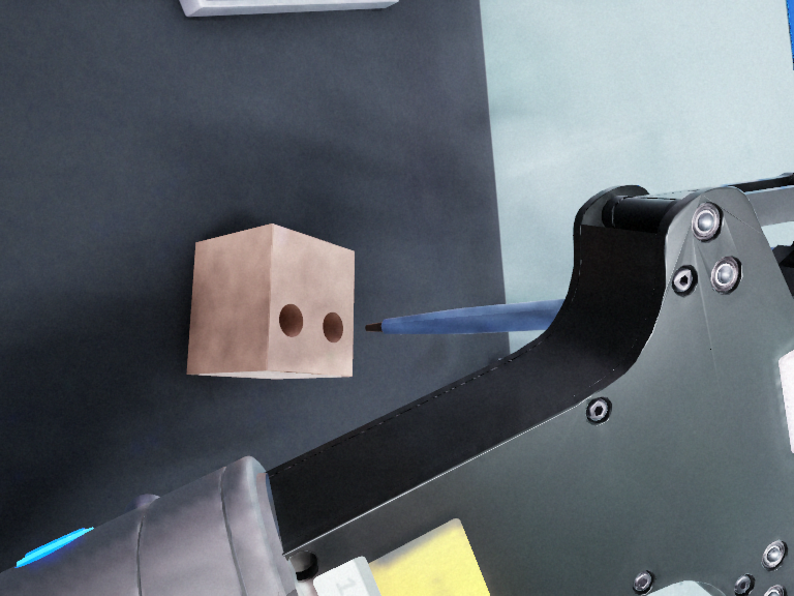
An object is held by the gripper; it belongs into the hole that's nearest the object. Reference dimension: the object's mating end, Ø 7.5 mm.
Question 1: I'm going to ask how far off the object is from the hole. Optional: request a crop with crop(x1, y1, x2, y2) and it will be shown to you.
crop(280, 260, 420, 400)
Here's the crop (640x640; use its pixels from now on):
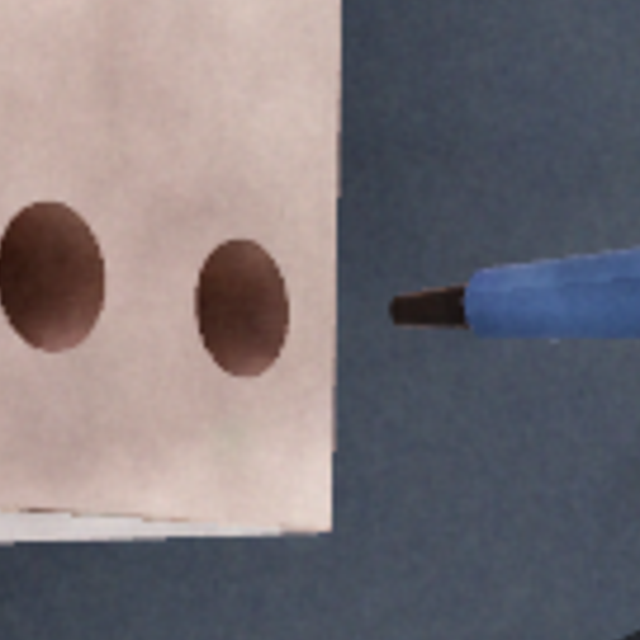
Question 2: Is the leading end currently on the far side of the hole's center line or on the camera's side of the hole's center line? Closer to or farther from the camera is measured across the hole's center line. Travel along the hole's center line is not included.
Camera's side
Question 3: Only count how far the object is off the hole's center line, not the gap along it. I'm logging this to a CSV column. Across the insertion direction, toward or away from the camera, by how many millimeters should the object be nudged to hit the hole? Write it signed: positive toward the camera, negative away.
-2
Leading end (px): [399, 311]
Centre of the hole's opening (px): [243, 308]
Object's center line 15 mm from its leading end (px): [549, 300]
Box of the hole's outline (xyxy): [195, 238, 289, 378]
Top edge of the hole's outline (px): [237, 238]
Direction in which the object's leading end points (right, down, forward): [-0.81, 0.09, 0.58]
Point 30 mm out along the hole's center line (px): [525, 281]
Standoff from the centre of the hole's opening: 19 mm
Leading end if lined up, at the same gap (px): [416, 291]
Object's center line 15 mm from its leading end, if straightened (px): [550, 297]
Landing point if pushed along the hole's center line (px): [226, 326]
